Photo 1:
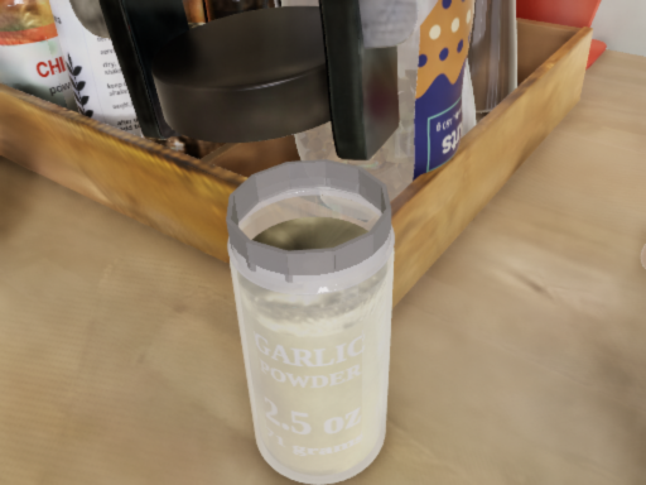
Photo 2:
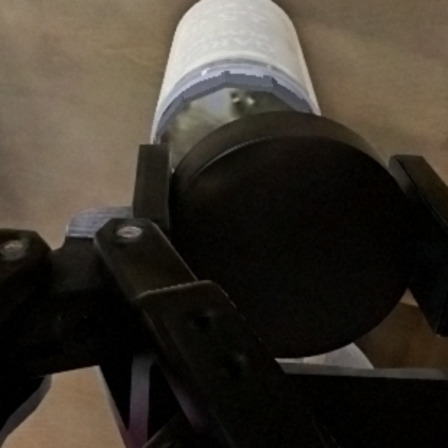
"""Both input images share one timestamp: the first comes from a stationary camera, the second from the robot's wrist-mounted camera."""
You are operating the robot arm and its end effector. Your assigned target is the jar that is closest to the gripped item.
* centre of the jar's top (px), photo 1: [307, 201]
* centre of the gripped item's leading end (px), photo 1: [266, 93]
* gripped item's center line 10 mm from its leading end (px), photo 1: [258, 54]
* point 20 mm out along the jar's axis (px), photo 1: [302, 137]
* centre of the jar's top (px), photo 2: [239, 165]
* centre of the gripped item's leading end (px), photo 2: [279, 220]
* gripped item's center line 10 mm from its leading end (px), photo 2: [287, 244]
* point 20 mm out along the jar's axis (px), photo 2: [242, 201]
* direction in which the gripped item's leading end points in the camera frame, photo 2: [0.02, -0.28, 0.96]
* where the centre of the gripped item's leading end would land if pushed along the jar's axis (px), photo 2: [269, 158]
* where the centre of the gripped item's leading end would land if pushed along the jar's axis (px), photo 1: [279, 201]
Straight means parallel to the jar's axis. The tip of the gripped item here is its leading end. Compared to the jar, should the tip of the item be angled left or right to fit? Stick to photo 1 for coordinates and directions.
Left.
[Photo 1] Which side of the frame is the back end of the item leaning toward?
Left
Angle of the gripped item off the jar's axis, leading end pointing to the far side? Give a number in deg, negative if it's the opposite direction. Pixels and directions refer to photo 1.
-1
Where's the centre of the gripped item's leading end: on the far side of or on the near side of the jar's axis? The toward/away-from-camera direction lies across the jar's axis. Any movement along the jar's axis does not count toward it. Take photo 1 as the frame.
far side
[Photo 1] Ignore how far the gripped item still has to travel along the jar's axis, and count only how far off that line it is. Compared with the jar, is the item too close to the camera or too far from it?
Too far
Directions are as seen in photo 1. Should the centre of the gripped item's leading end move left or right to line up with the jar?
right
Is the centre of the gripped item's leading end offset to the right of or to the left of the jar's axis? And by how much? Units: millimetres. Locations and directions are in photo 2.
right, 7.9 mm
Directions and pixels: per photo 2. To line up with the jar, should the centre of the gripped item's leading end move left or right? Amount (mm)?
left, 7.9 mm
